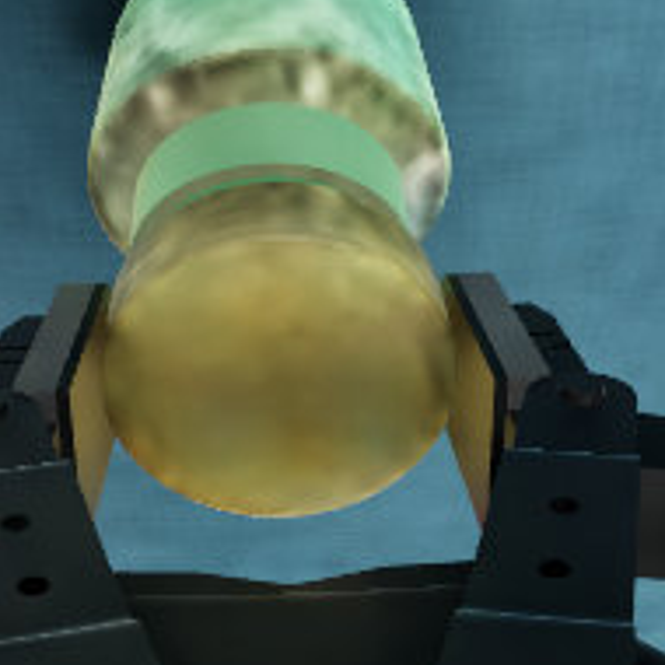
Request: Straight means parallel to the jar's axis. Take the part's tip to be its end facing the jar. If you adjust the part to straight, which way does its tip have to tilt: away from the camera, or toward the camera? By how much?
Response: Toward the camera, 15 degrees
